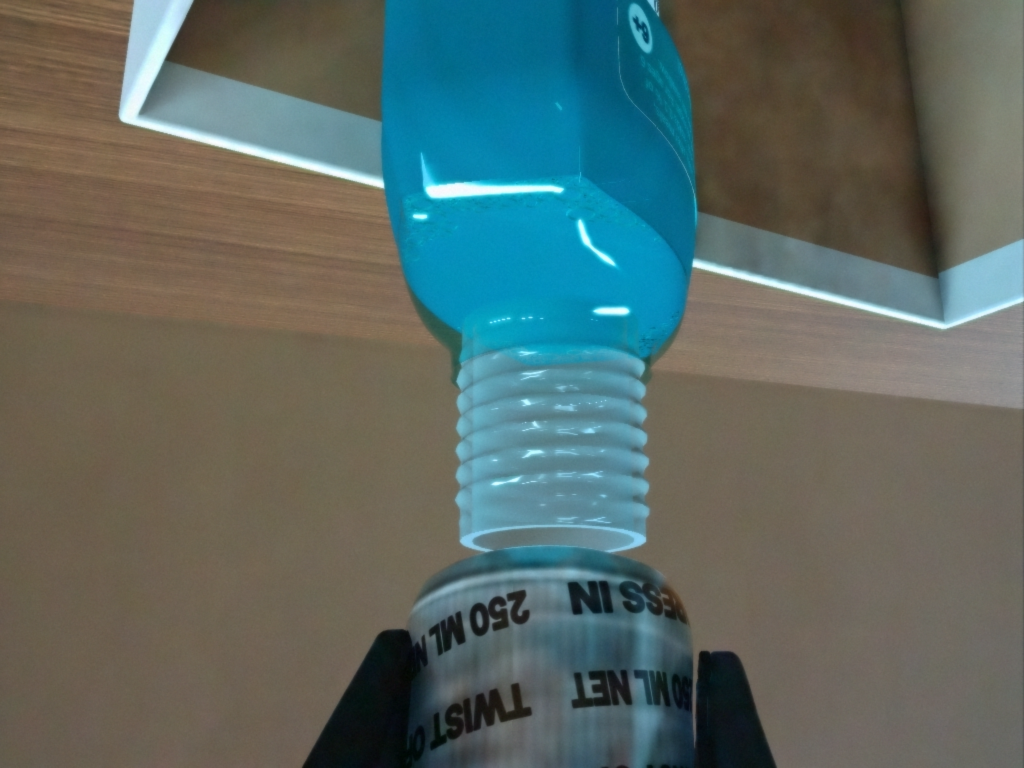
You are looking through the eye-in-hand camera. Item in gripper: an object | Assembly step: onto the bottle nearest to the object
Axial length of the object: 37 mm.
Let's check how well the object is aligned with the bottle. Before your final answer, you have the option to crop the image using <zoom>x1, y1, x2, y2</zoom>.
<zoom>380, 338, 810, 768</zoom>
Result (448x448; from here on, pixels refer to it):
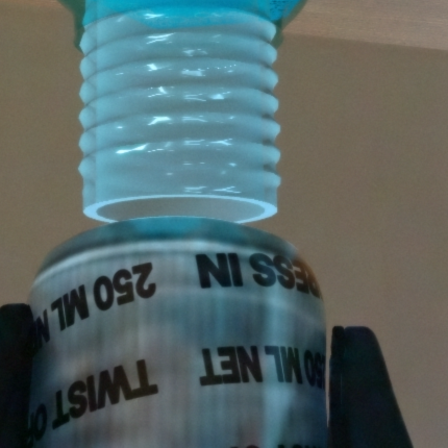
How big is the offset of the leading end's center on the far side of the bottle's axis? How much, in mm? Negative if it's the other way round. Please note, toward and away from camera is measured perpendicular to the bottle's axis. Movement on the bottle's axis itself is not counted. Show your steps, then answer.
Leading end at x=174, y=271, bottle at x=180, y=212
Gap along the axis ≈ 8.0 mm
Pushed straight on, it lands at x=173, y=201
Its miss has a component of 10.7 px closer to the camera
Scale that way ≈ 1.45 px/mm
Offset = 10.7 / 1.45 = 7.4 mm
Answer: -7.4
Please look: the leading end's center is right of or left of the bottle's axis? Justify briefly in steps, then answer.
Leading end at x=174, y=271, bottle at x=180, y=212
Gap along the axis ≈ 8.0 mm
Pushed straight on, it lands at x=173, y=201
Its miss has a component of 6.3 px left
Scale that way ≈ 8.45 px/mm
Offset = 6.3 / 8.45 = 0.7 mm
Answer: Left
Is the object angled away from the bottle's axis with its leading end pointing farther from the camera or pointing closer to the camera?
Farther
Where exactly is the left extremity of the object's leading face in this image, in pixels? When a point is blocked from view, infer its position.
x=37, y=271
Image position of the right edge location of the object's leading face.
x=313, y=271
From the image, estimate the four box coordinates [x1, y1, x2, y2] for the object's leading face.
[37, 211, 312, 320]
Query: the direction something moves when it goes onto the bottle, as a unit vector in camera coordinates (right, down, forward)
[0.00, -0.95, 0.30]
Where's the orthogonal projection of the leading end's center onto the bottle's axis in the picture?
x=181, y=278
